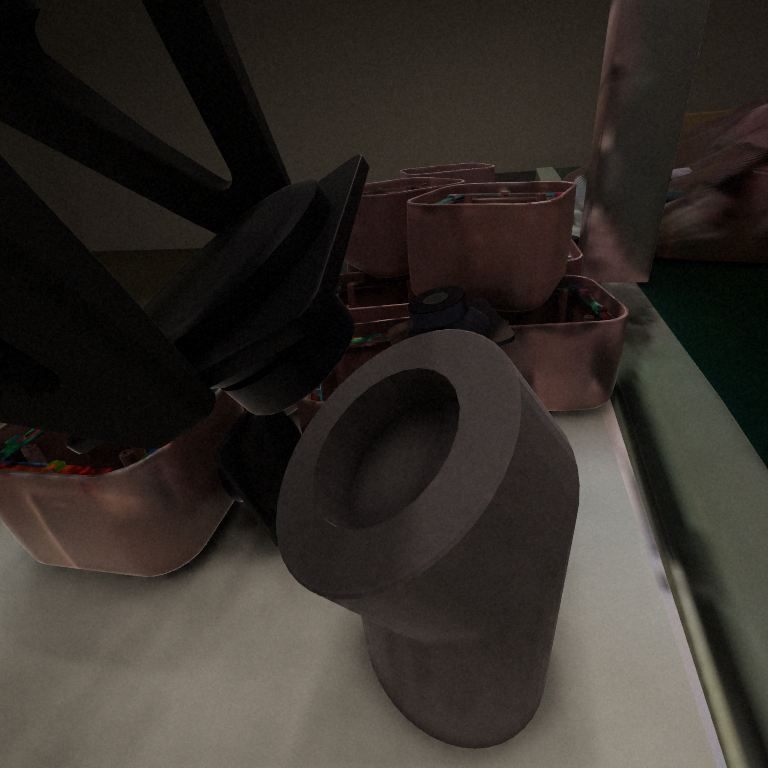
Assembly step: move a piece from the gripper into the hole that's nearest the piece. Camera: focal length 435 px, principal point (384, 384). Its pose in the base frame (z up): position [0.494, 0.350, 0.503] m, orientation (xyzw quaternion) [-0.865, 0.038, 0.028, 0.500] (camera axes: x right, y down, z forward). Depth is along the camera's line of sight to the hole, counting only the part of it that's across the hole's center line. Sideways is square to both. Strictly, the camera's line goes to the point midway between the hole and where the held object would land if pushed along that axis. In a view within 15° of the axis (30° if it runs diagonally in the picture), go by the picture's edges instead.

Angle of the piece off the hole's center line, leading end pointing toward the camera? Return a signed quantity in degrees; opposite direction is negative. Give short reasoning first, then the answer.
If it were straight, the piece would be seen about 68° from end-on
It's seen about 66° from end-on
Its rear end leans 68 - 66 = 2° toward the camera, so its leading end points away from the camera
Final answer: -2
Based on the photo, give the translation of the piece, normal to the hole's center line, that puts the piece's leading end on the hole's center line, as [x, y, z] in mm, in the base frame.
[-2.3, 0.8, -1.4]
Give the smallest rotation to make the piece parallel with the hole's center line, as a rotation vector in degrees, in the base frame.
[-1, -4, -1]
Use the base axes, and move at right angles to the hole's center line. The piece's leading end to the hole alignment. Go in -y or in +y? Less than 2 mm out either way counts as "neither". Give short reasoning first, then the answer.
Move down in the image ≈ 2.1 mm, along [-0.71, -0.43, -0.55]
Move away from the camera ≈ 1.9 mm, along [-0.44, 0.89, -0.14]
y: 2.1 × -0.43 + 1.9 × 0.89 = 0.8 mm
Final answer: neither
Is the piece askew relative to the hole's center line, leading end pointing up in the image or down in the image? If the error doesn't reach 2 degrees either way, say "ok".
down
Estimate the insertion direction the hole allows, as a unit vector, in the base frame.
[0.55, 0.14, -0.82]
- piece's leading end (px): (300, 360)
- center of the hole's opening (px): (379, 440)
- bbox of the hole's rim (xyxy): [312, 367, 459, 530]
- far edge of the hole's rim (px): (345, 410)
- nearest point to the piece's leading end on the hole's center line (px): (290, 365)
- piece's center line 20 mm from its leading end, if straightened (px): (219, 290)
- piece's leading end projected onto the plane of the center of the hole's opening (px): (389, 437)
